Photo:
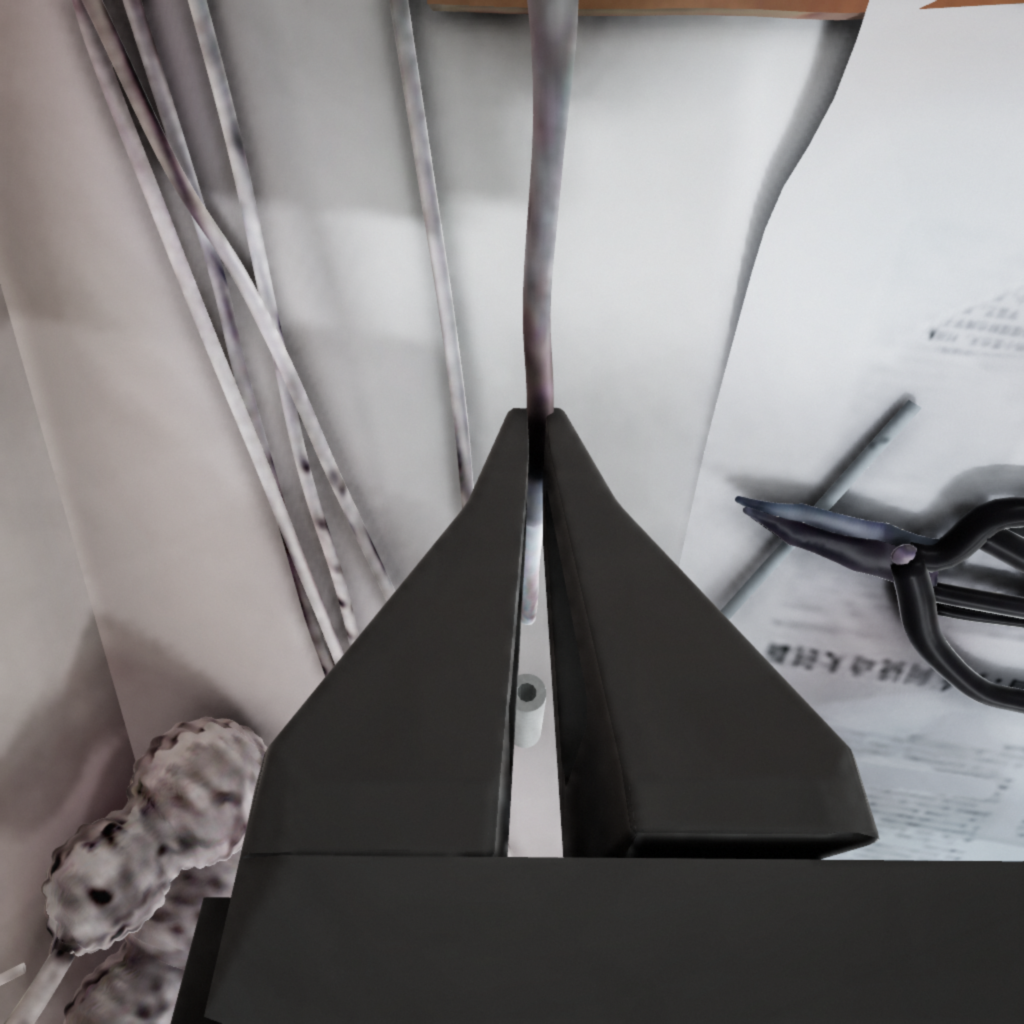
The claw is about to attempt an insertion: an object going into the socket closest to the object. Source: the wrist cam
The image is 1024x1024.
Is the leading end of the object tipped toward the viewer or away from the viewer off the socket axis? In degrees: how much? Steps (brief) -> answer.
Leading end at (527, 617)
50 mm back along its center line: (529, 516)
If it were straight, that would be at (532, 518)
The difference has a component of 1.6 px away from the viewer
At about 3.7 px/mm, that's 1.6 / 3.7 = 0.4 mm
Its tail end leans asin(0.4 / 50) = 0° that way
=> 0 degrees
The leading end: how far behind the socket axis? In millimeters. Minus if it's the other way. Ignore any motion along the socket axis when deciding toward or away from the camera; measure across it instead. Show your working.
Leading end at (527, 617), socket at (526, 692)
Gap along the axis ≈ 37.0 mm
Pushed straight in, it lands at (525, 665)
Its miss has a component of 26.6 px away from the viewer
Scale that way ≈ 2.91 px/mm
Offset = 26.6 / 2.91 = 9.1 mm
=> 9.1
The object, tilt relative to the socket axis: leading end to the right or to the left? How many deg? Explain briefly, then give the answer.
Leading end at (527, 617)
50 mm back along its center line: (529, 516)
If it were straight, that would be at (532, 518)
The difference has a component of 3.1 px to the left
At about 4.53 px/mm, that's 3.1 / 4.53 = 0.7 mm
Its tail end leans asin(0.7 / 50) = 1° that way, so its leading end points to the right
=> Right, 1 degree
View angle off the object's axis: 26 degrees
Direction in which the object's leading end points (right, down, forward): [0.01, 0.59, 0.81]
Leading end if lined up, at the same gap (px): (529, 647)
